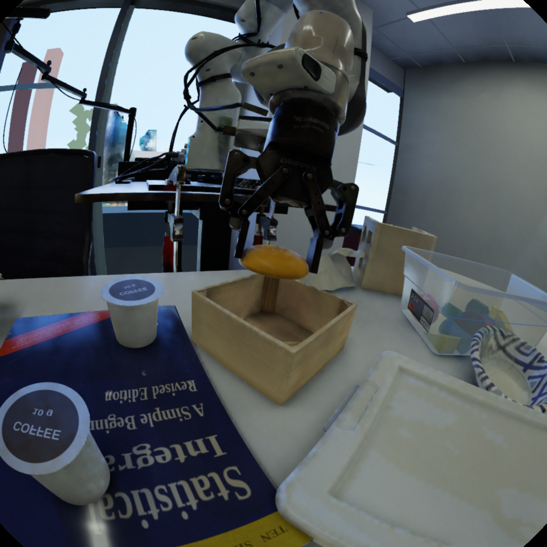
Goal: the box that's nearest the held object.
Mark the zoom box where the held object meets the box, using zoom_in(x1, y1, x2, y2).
zoom_in(130, 190, 400, 460)
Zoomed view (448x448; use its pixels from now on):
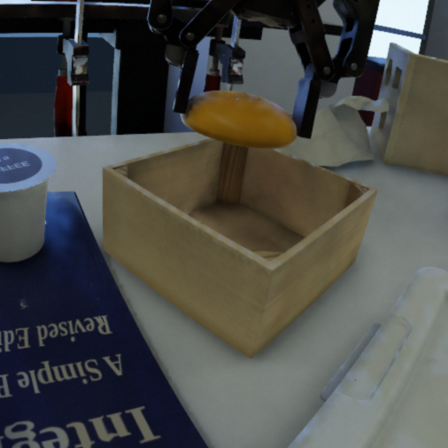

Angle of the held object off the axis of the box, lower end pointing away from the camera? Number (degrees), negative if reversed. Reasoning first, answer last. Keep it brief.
If it were straight, the held object would be seen about 72° from end-on
It's seen about 75° from end-on
Its upper end leans 75 - 72 = 3° away from the camera, so its lower end points toward the camera
So: -3

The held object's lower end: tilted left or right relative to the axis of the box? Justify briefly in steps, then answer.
Lower end at (237, 129)
20 mm back along its center line: (244, 98)
If it were straight, that would be at (241, 98)
The difference has a component of 2.0 px right
At about 1.62 px/mm, that's 2.0 / 1.62 = 1.2 mm
Its upper end leans asin(1.2 / 20) = 3° that way, so its lower end points left
So: left

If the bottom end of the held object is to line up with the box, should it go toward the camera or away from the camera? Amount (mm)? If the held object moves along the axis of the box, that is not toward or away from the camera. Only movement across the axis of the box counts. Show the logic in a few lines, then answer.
Lower end at (237, 129), box at (247, 180)
Gap along the axis ≈ 31.1 mm
Pushed straight in, it lands at (231, 173)
Its miss has a component of 4.6 px away from the camera
Scale that way ≈ 0.65 px/mm
Offset = 4.6 / 0.65 = 7.1 mm
So: toward, 7.1 mm
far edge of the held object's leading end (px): (240, 116)
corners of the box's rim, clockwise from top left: (111, 169), (234, 134), (370, 188), (271, 263)
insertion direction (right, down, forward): [-0.13, 0.93, 0.34]
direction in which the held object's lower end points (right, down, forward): [-0.20, 0.94, 0.28]
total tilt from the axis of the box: 5 degrees
